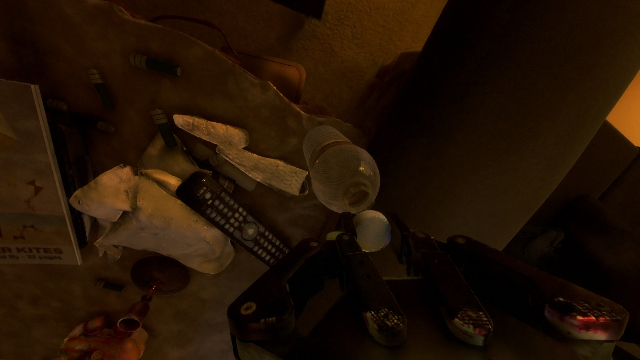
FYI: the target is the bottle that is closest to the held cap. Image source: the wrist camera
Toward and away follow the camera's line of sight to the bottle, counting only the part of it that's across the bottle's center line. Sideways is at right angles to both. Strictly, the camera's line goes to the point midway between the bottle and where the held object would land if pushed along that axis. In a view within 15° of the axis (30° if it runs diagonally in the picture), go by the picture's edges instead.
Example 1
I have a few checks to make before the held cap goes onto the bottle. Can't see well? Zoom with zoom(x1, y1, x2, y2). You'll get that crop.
zoom(310, 160, 420, 270)
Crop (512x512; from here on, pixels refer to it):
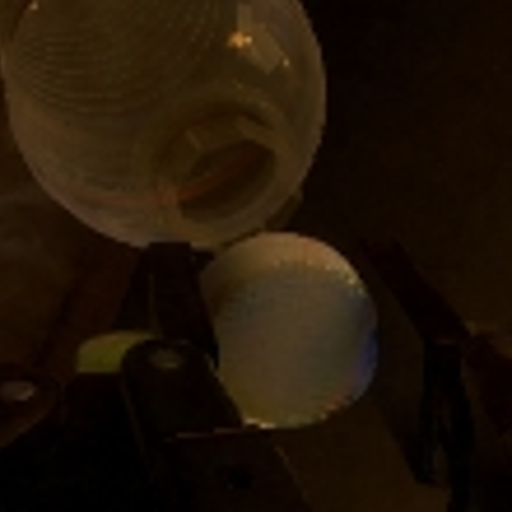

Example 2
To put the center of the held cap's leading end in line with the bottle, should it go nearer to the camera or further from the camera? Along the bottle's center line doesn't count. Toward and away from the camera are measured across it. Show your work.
Leading end at (275, 316), bottle at (235, 195)
Gap along the axis ≈ 13.4 mm
Pushed straight on, it lands at (248, 271)
Its miss has a component of 71.3 px further from the camera
Scale that way ≈ 4.85 px/mm
Offset = 71.3 / 4.85 = 14.7 mm
So: Nearer

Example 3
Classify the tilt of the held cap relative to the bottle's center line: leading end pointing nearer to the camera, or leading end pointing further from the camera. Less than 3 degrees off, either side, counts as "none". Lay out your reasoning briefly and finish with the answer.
If it were straight, the held cap would be seen about 41° from end-on
It's seen about 29° from end-on
Its tail end leans 41 - 29 = 12° nearer to the camera, so its leading end points further from the camera
So: Further
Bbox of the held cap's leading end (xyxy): [185, 233, 366, 396]
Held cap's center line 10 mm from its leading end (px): (288, 347)
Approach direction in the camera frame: [-0.15, -0.38, 0.91]
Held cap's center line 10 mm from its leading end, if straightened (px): (298, 354)
